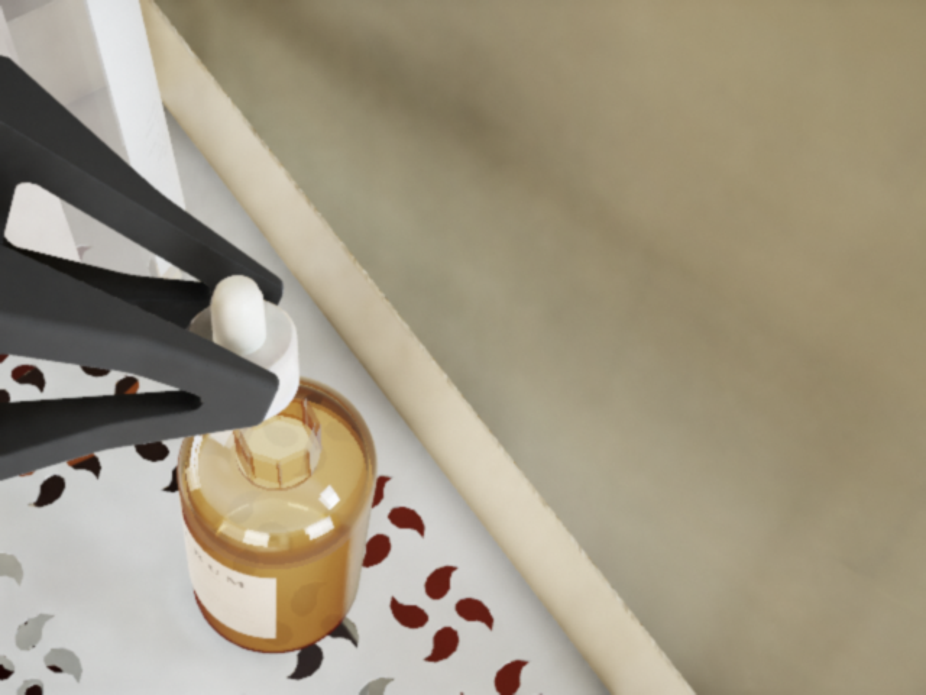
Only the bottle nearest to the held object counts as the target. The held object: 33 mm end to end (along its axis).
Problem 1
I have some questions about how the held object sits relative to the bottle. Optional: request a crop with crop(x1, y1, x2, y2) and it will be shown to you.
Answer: crop(100, 220, 390, 510)
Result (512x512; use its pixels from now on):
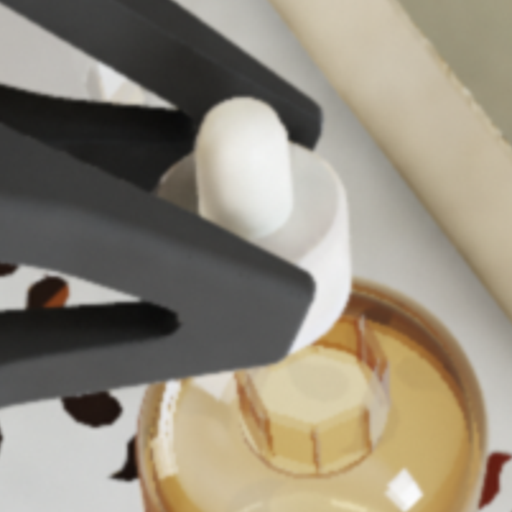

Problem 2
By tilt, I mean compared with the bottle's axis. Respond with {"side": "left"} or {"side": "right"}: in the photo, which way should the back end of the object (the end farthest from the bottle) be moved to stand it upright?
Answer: {"side": "right"}

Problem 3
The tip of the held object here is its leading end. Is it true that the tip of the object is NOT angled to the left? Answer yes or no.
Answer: yes

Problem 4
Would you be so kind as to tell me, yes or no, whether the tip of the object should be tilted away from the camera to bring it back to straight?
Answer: Yes
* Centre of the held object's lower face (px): [253, 284]
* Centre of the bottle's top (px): [312, 365]
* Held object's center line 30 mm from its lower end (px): [228, 120]
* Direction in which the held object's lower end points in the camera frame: [0.00, 0.65, 0.76]
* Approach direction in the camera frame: [-0.06, 0.49, 0.87]
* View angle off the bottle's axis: 27°
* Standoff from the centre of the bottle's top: 22.4 mm
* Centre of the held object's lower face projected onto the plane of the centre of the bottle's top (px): [262, 366]
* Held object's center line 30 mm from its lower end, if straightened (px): [238, 160]
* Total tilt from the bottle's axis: 12°
